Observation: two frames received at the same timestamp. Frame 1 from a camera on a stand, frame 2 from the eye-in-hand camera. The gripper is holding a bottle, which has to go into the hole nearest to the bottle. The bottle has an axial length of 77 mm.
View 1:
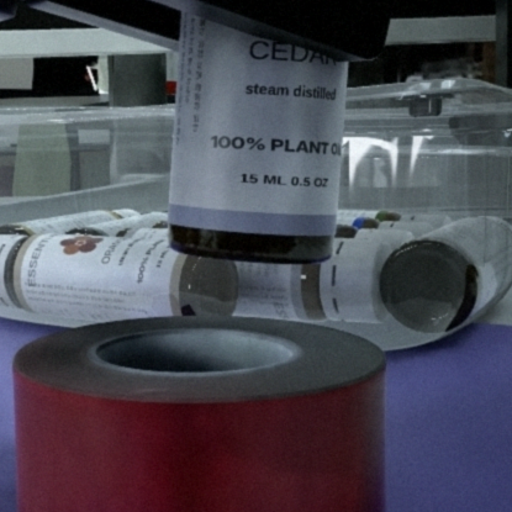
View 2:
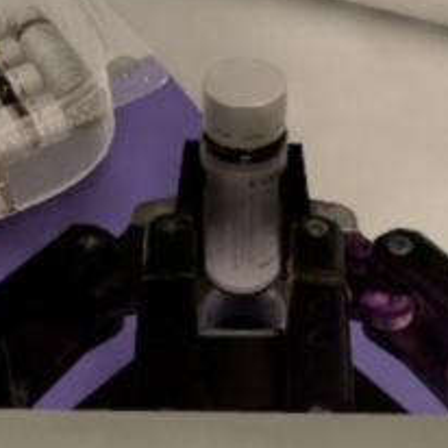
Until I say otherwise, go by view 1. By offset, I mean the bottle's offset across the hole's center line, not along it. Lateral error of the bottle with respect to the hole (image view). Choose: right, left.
Right

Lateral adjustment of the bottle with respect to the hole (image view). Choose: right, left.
Left

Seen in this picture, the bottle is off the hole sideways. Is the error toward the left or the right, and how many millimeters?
Toward the right, 8.0 mm

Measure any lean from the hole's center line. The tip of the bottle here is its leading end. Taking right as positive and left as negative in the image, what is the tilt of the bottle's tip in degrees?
-5°

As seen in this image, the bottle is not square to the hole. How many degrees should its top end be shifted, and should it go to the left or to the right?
5 degrees, to the left

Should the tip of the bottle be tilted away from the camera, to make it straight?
Yes

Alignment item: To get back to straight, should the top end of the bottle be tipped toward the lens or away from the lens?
The top end should be tipped 2° toward the lens.

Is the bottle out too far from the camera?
Yes
